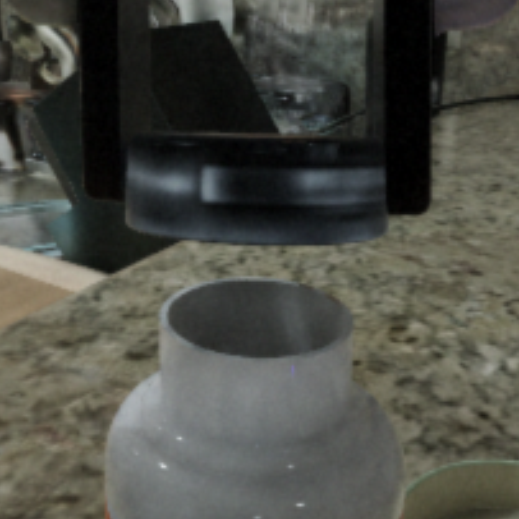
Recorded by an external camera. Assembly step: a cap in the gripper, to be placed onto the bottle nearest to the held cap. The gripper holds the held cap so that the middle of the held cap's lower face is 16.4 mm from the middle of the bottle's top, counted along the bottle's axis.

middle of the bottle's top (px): [255, 314]
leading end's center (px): [254, 227]
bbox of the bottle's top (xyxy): [159, 277, 354, 361]
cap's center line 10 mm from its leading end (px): [256, 162]
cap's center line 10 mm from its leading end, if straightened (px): [256, 164]
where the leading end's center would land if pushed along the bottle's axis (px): [252, 324]
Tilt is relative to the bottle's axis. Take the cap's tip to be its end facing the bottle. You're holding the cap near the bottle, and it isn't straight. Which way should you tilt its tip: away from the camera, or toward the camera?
away
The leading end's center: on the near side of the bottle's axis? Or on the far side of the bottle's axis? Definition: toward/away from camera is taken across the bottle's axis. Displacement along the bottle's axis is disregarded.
near side
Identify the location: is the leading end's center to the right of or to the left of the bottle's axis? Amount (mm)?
left, 0.5 mm
